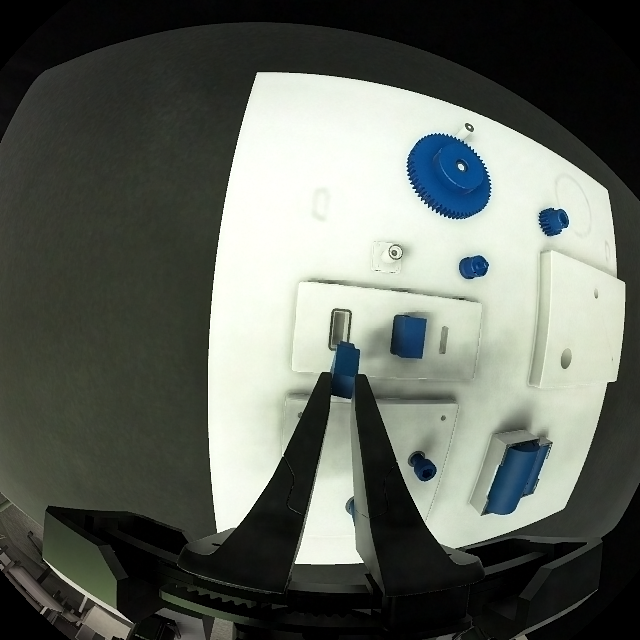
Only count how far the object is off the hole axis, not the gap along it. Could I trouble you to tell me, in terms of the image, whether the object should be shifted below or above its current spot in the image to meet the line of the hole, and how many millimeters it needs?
Above, 11.8 mm
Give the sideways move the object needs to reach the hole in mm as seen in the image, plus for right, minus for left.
+2.3 mm
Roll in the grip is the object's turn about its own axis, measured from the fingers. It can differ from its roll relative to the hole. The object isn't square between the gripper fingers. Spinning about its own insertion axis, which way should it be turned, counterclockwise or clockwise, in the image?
counterclockwise
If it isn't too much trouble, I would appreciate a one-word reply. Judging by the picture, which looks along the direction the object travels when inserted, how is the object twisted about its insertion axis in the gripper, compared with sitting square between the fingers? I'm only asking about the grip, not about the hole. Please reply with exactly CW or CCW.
CW
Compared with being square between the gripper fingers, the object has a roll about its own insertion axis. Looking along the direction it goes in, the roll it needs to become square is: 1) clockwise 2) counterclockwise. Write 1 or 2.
2
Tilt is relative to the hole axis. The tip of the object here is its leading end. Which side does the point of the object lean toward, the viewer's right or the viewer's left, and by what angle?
The viewer's right, 7.5°
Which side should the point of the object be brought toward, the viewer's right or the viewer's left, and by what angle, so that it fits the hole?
The viewer's left, 7.5°
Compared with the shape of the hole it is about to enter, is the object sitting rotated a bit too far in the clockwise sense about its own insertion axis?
Yes
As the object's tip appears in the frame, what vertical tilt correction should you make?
Tip tilted down
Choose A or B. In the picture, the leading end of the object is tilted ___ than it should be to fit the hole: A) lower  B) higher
B
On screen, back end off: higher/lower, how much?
Lower, 11.8°
